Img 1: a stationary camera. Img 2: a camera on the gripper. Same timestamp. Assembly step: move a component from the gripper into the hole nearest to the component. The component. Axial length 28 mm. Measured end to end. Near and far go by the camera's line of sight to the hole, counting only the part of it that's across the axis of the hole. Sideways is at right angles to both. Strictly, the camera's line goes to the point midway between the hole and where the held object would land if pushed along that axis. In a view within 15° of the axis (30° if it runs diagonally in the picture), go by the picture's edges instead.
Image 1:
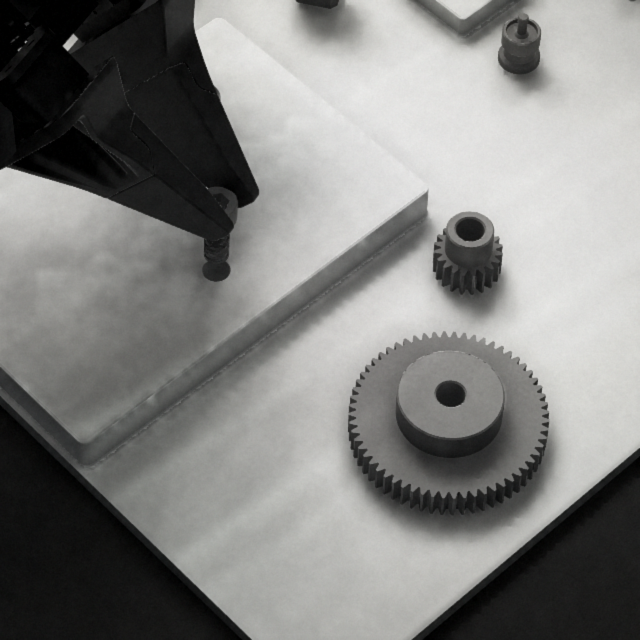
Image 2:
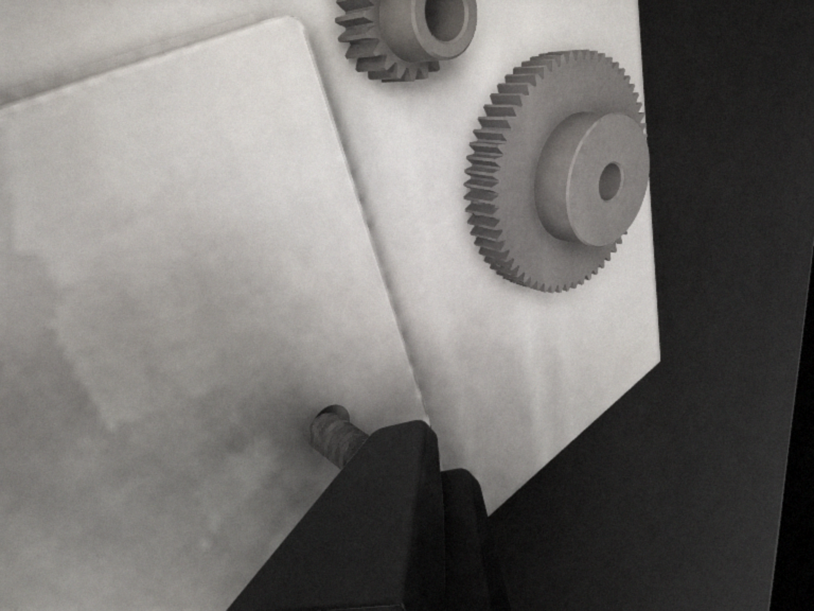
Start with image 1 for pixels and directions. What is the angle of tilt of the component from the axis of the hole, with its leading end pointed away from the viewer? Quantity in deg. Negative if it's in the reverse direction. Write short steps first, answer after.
Leading end at (216, 254)
10 mm back along its center line: (216, 236)
If it were straight, that would be at (215, 235)
The difference has a component of 0.8 px toward the viewer
At about 2.47 px/mm, that's 0.8 / 2.47 = 0.3 mm
Its rear end leans asin(0.3 / 10) = 2° that way, so its leading end points away from the viewer
Final answer: 2
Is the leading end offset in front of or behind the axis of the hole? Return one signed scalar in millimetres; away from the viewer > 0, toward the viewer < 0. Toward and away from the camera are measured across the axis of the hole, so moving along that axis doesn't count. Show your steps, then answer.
Image 1: leading end at (216, 254), hole at (216, 270)
Image 2: leading end at (324, 430), hole at (331, 425)
Let g be the gap along the axis, d the offset away from image 1's camera, and s the offset to the right in image 1
s ≈ 0.2 mm
In image 1 it looks 4.9 mm out along the axis: 0.6 g + 0.8 d = 4.9
In image 2 it looks -0.4 mm out along the axis: 0.65 g - 0.67 d - 0.37 s = -0.4
Solving: g = 3.3 mm, d = 3.7 mm
Final answer: 3.7
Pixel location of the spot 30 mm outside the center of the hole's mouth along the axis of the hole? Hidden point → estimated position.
(214, 212)
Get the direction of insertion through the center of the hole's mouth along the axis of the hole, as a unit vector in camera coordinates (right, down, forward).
[-0.01, 0.59, 0.81]
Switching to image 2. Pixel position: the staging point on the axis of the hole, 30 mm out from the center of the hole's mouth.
(418, 497)
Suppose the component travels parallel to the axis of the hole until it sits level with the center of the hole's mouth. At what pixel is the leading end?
(316, 423)
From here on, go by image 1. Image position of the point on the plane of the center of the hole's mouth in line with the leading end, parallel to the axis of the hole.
(216, 260)
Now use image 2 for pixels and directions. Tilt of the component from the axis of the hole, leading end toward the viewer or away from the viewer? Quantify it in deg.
1 degree toward
